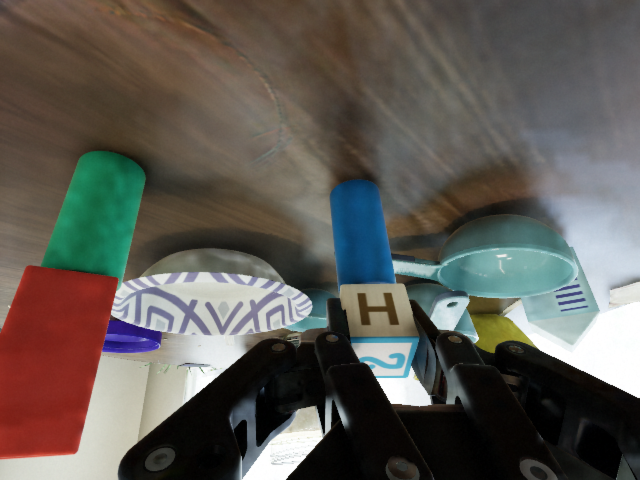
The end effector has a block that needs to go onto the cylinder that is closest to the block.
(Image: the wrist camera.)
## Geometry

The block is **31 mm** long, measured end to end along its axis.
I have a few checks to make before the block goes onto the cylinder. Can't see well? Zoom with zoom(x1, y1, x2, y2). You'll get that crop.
zoom(290, 250, 450, 410)
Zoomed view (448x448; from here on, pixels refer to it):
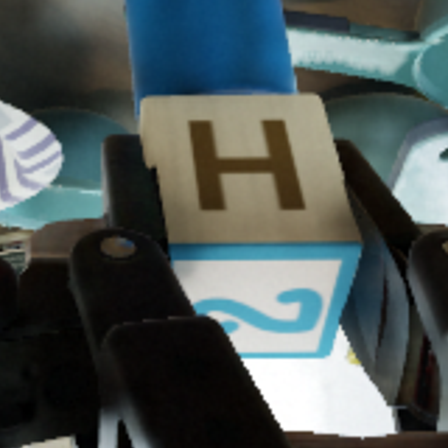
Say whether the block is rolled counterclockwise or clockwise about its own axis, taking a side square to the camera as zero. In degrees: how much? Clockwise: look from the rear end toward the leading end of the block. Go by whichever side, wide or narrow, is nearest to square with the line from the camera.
clockwise, 11°
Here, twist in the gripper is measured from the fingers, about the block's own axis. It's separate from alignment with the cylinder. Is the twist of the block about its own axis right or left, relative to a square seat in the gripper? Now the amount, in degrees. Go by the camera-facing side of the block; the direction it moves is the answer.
left, 2°
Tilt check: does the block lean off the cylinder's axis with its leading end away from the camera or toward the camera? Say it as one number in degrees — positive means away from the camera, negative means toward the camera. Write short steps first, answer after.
If it were straight, the block would be seen about 73° from end-on
It's seen about 49° from end-on
Its rear end leans 73 - 49 = 24° toward the camera, so its leading end points away from the camera
Answer: 24
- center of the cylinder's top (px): (217, 117)
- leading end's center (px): (222, 151)
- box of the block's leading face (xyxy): [133, 90, 320, 206]
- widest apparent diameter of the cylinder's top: 164 px
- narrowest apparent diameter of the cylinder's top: 54 px
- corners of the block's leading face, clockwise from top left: (138, 93), (320, 90), (297, 203), (133, 206)
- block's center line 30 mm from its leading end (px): (248, 302)
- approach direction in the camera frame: [-0.07, -0.88, 0.48]
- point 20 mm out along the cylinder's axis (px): (233, 230)
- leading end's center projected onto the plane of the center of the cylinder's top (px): (217, 117)
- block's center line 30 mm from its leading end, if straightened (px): (247, 331)
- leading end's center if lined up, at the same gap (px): (222, 151)
